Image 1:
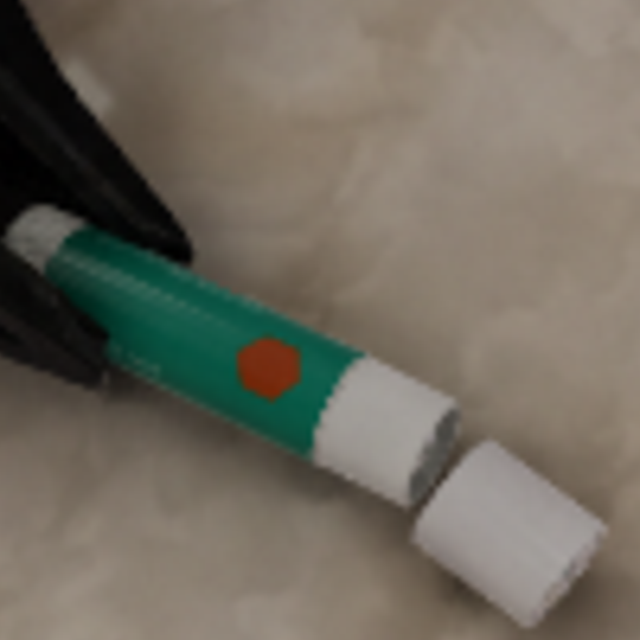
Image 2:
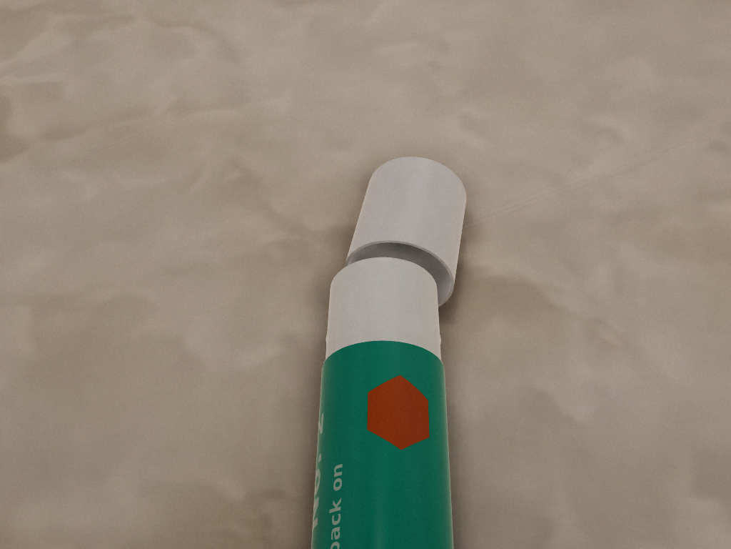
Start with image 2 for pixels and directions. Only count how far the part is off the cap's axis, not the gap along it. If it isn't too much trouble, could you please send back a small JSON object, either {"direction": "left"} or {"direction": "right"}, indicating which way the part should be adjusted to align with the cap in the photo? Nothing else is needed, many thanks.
{"direction": "right"}

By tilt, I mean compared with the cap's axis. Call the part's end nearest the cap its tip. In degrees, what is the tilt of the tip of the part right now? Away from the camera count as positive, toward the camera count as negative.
-2°

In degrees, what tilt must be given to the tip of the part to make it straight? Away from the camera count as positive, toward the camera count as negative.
+2°

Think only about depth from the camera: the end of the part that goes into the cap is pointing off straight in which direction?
Toward the camera

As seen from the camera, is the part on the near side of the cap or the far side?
near

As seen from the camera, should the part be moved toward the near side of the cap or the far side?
far

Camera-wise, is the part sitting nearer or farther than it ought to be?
nearer

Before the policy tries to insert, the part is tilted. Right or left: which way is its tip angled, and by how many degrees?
Left, 10 degrees

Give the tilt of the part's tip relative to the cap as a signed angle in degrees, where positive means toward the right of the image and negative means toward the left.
-10°
